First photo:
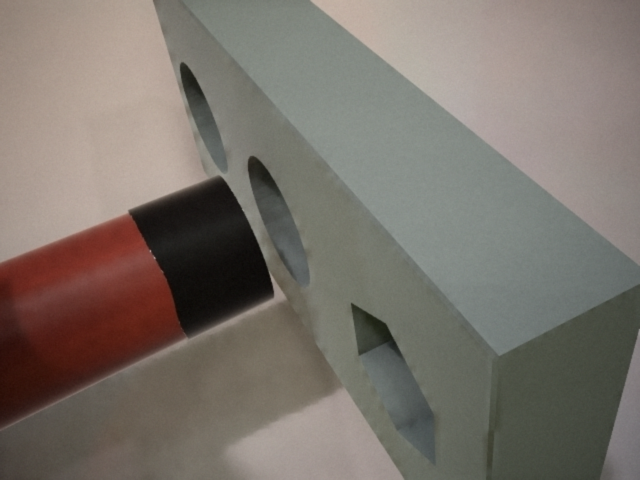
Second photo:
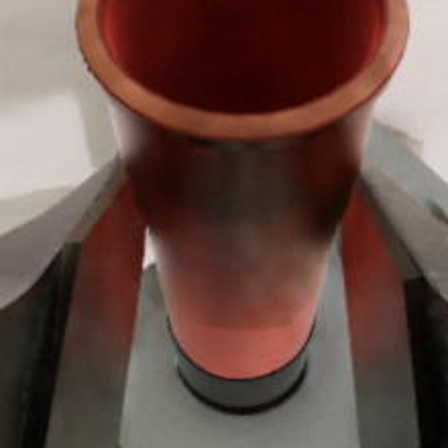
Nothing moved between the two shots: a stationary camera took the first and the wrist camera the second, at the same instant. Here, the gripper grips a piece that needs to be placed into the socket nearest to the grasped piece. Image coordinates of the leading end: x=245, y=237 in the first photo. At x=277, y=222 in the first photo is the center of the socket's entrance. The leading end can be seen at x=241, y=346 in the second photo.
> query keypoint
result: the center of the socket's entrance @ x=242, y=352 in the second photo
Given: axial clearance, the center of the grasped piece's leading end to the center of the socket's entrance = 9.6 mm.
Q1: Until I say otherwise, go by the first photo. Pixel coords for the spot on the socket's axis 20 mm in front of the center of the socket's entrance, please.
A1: x=206, y=252
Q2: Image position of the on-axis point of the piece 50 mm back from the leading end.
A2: x=55, y=320
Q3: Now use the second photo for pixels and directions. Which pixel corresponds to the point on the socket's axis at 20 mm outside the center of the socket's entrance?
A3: x=243, y=327
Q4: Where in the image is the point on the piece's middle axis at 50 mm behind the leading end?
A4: x=241, y=263
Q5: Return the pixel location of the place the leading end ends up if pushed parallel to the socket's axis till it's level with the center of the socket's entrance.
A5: x=240, y=358
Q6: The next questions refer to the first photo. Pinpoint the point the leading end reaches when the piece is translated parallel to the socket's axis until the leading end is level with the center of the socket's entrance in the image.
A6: x=279, y=222
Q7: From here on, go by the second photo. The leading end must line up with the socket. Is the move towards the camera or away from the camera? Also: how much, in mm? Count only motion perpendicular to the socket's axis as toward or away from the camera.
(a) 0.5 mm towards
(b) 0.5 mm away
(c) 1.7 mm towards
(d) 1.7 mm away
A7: d
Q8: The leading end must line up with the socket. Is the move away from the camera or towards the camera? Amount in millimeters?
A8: Away, 1.7 mm
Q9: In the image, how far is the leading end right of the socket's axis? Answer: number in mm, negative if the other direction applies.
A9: -0.5
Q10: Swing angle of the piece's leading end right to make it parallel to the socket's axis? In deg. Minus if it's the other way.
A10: -1
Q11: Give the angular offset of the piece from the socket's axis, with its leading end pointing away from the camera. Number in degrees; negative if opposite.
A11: -1
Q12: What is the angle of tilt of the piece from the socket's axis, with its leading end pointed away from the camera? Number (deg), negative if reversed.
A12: -1
